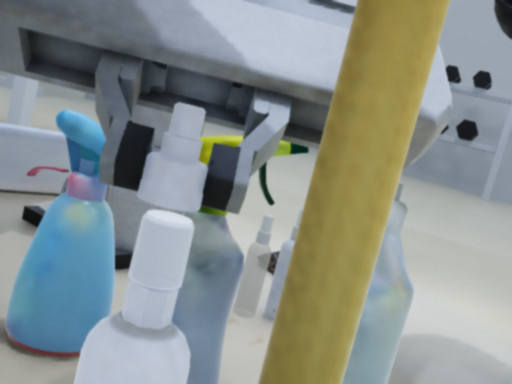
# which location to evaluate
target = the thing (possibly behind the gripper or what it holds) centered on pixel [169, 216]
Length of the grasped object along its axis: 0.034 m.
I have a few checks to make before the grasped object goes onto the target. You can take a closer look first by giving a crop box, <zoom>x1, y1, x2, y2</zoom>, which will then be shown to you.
<zoom>70, 50, 260, 240</zoom>
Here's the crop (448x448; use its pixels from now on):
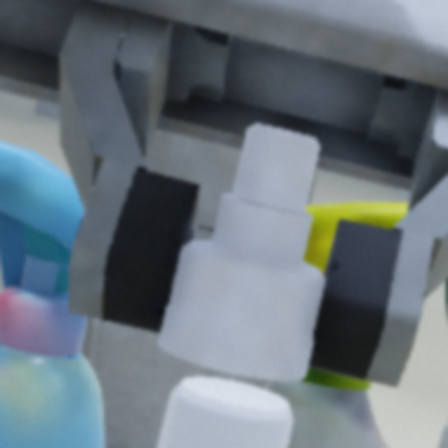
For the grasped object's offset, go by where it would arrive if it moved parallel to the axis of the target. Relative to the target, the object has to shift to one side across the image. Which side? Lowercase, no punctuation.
right
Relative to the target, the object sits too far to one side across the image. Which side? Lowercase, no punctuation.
left
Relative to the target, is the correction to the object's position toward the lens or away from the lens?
Toward the lens
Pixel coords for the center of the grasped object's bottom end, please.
(232, 359)
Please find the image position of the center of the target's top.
(235, 392)
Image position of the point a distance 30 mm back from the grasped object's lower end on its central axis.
(279, 157)
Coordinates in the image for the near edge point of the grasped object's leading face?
(229, 373)
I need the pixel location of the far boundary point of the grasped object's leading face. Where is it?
(236, 346)
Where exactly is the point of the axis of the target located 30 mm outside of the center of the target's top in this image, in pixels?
(284, 183)
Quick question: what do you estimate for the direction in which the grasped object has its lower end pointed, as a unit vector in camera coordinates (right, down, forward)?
[-0.24, 0.96, 0.14]
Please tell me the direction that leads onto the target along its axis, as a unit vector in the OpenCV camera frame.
[-0.25, 0.96, 0.14]
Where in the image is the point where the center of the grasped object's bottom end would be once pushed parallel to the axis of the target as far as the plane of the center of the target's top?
(228, 376)
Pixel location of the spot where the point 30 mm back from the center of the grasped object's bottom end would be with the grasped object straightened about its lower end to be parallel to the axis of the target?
(280, 158)
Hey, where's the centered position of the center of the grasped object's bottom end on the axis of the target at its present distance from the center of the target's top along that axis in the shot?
(240, 374)
